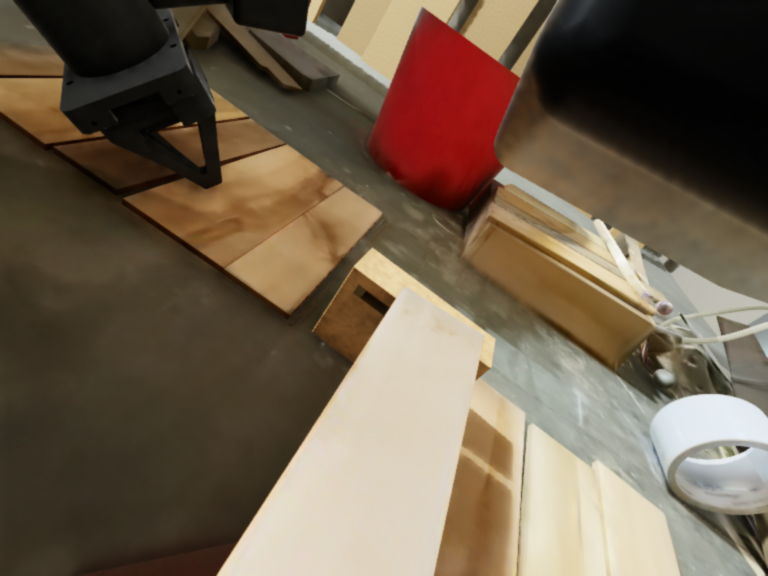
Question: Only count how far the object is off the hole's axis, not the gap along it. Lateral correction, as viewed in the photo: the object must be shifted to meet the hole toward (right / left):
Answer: Left
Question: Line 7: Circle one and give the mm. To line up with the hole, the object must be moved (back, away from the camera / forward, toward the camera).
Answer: Back, away from the camera, 19.6 mm
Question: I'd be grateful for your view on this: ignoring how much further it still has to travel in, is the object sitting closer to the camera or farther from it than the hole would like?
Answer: closer
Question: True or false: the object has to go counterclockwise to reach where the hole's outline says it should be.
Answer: False.
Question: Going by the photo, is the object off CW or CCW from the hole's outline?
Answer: It's off 7° CCW.
